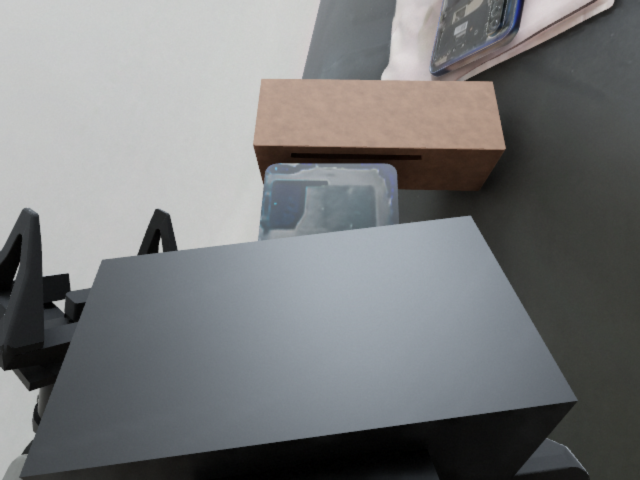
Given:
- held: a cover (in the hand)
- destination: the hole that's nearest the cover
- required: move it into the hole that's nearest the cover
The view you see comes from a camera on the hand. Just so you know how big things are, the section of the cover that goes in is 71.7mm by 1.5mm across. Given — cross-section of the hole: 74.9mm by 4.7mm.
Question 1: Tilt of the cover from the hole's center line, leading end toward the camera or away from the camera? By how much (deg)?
0°
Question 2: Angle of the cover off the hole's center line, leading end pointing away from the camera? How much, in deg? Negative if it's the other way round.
0
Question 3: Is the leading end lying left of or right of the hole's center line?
Left
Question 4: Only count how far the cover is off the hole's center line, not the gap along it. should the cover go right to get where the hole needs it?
yes
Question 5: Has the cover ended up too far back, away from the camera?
No
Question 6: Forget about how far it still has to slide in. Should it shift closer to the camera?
No
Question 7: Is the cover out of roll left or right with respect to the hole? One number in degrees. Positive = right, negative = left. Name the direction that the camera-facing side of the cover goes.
-1
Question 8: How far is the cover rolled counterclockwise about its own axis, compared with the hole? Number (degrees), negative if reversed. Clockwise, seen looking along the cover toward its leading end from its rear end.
+1
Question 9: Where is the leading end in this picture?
[329, 163]
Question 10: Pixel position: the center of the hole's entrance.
[356, 156]
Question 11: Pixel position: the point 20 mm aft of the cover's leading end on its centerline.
[329, 194]
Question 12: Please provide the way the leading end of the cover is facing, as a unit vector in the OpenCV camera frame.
[0.02, -0.91, 0.42]
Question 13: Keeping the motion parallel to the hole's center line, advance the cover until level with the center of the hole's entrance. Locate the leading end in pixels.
[330, 150]
